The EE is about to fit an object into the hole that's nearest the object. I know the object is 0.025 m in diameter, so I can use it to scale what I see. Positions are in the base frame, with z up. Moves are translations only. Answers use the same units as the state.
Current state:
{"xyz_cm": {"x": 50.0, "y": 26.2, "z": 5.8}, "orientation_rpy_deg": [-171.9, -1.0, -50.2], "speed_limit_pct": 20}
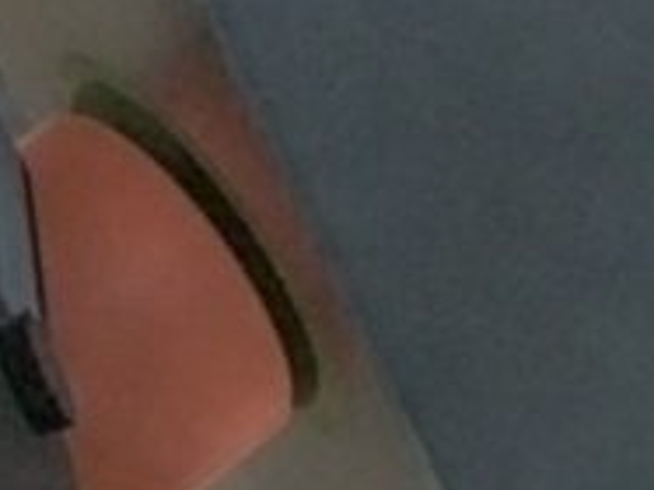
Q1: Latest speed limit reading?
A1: 20%
